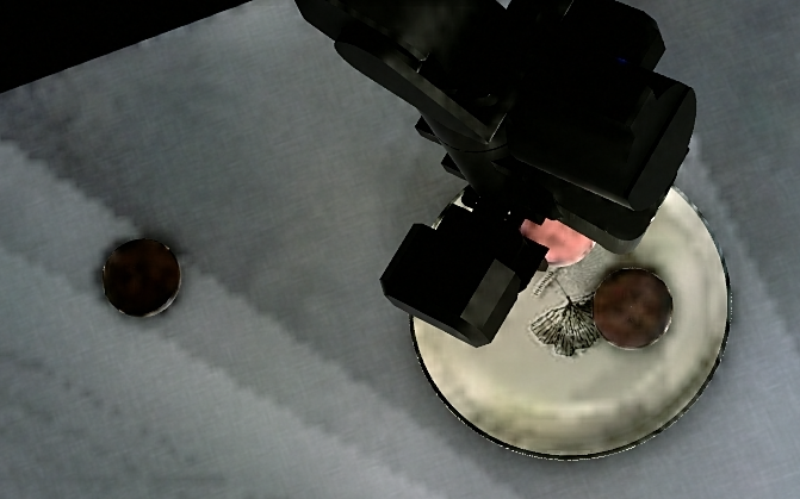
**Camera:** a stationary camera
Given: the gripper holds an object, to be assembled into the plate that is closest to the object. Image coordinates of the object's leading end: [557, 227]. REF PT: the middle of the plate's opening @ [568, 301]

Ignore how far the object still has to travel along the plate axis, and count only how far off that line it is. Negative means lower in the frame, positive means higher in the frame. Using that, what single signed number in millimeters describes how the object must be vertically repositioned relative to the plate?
-36.7 mm
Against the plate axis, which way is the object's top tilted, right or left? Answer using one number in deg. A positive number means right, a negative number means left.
-3
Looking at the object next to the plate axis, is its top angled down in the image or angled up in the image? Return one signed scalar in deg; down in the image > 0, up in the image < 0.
-2
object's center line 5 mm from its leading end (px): [557, 225]
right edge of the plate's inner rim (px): [726, 298]
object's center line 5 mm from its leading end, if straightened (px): [557, 225]
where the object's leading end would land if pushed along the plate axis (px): [557, 237]
